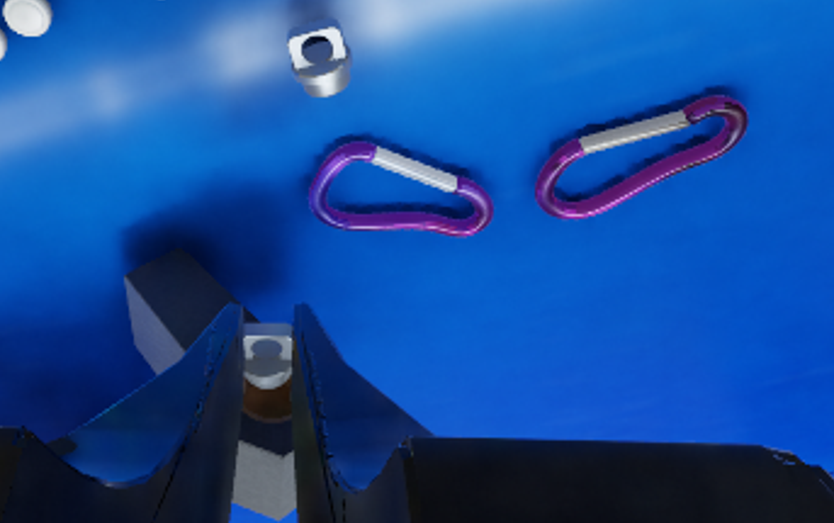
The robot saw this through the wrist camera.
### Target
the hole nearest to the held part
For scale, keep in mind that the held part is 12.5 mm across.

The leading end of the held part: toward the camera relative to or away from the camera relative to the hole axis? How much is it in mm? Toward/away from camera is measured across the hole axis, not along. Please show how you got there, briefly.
Leading end at (267, 370), hole at (272, 389)
Gap along the axis ≈ 13.4 mm
Pushed straight in, it lands at (265, 405)
Its miss has a component of 16.3 px toward the camera
Scale that way ≈ 3.79 px/mm
Offset = 16.3 / 3.79 = 4.3 mm
=> 4.3 mm toward

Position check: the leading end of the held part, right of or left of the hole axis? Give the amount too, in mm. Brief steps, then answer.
Leading end at (267, 370), hole at (272, 389)
Gap along the axis ≈ 13.4 mm
Pushed straight in, it lands at (265, 405)
Its miss has a component of 5.6 px left
Scale that way ≈ 4.44 px/mm
Offset = 5.6 / 4.44 = 1.3 mm
=> 1.3 mm left
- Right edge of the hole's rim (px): (305, 391)
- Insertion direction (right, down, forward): [-0.02, 0.70, 0.72]
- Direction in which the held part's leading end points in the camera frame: [0.01, 0.71, 0.71]
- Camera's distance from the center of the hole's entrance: 17.6 cm
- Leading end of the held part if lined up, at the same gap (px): (274, 353)
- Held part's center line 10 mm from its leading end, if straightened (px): (268, 341)
